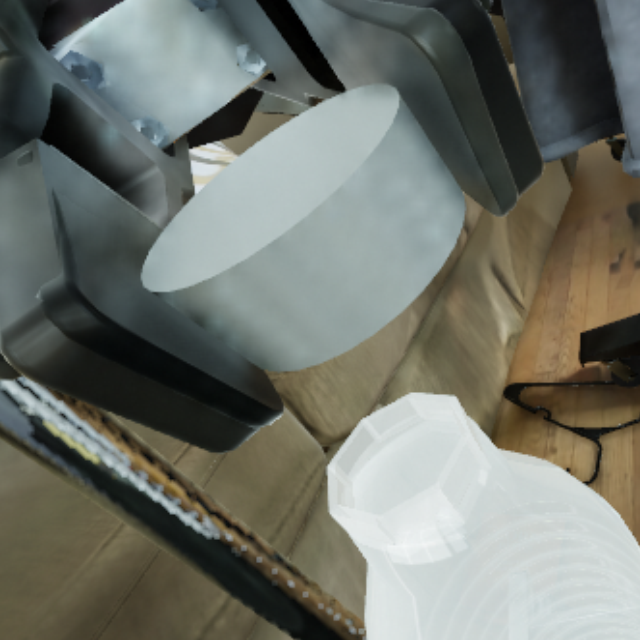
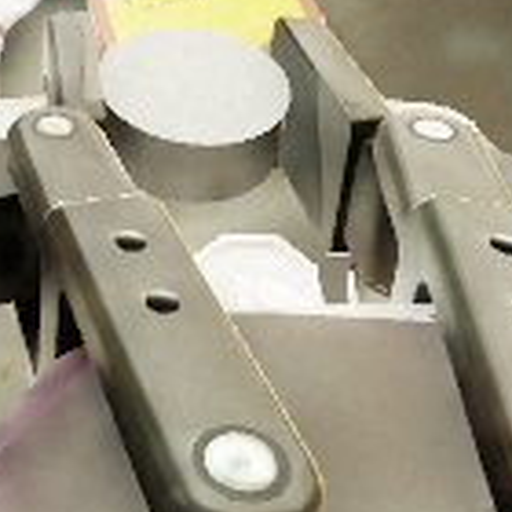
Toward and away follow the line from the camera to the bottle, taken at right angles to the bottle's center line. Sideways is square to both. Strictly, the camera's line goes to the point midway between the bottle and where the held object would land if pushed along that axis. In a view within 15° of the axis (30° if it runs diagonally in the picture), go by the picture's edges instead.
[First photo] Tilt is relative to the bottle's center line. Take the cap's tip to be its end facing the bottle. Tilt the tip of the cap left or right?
Left
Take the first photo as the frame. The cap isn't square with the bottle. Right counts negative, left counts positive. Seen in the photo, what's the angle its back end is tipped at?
11°
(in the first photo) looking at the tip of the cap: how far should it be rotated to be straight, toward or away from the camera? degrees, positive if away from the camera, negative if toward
-5°
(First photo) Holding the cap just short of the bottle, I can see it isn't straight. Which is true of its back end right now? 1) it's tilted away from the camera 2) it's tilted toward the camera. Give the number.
2
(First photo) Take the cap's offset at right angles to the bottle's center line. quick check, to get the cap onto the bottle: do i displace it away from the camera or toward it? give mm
away from the camera, 7.3 mm
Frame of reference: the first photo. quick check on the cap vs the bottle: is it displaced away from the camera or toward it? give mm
toward the camera, 7.3 mm
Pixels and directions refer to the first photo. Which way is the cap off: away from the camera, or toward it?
toward
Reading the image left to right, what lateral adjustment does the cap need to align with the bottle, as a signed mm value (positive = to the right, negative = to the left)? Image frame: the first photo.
-8.9 mm
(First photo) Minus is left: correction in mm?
-8.9 mm
